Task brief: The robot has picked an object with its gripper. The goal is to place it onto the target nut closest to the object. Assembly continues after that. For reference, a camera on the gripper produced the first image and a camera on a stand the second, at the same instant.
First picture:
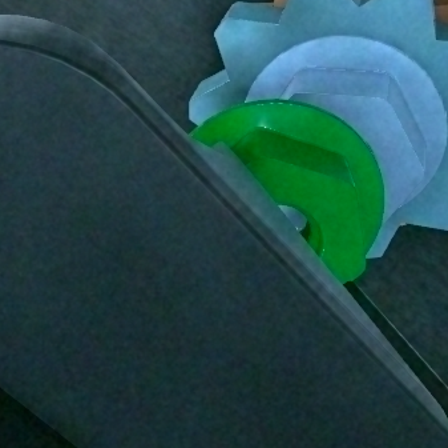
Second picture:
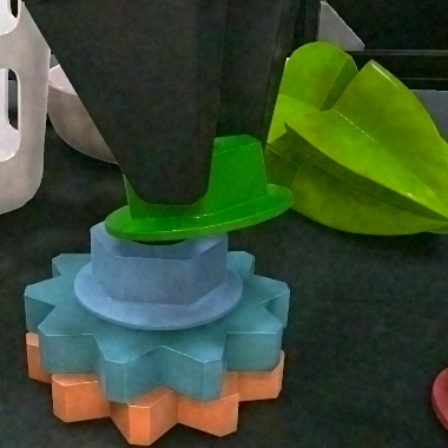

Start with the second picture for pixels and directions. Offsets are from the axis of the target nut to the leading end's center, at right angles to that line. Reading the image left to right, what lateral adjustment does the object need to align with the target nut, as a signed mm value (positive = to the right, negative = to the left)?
-7.3 mm
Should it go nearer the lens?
No
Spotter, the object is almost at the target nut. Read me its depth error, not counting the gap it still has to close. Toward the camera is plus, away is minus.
+6.2 mm
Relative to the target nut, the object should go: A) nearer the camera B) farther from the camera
B
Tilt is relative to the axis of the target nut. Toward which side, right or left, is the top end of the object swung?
left
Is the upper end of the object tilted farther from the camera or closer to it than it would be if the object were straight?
farther
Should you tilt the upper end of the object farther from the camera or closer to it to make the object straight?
closer
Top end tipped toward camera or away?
away
